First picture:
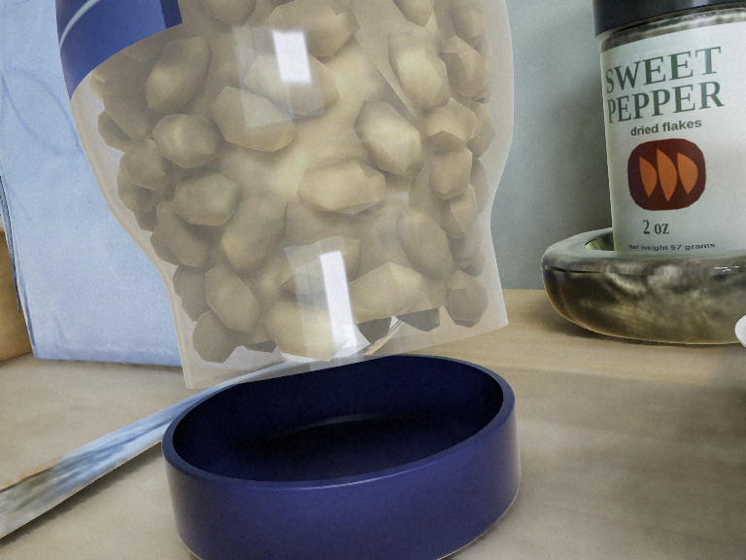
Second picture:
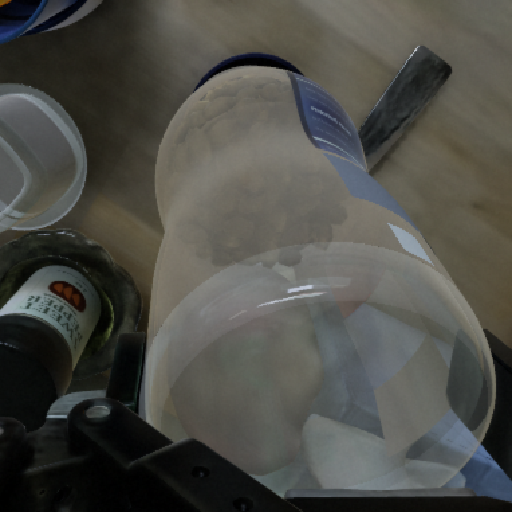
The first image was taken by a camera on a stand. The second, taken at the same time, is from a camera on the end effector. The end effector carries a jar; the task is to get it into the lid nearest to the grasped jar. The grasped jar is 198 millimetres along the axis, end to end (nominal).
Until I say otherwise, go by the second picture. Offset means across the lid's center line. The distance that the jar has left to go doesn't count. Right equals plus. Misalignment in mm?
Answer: -3 mm

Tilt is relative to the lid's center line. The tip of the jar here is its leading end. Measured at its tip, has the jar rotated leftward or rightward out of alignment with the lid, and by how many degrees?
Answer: Leftward, 5°

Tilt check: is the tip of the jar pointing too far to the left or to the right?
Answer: left

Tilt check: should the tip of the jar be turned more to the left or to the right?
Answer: right

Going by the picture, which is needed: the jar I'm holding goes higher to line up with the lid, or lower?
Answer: higher

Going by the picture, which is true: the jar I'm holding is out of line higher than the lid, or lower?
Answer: lower

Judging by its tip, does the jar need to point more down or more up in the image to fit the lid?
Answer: down

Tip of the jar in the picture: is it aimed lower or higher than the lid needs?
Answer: higher

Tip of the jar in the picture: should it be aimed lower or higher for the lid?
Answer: lower
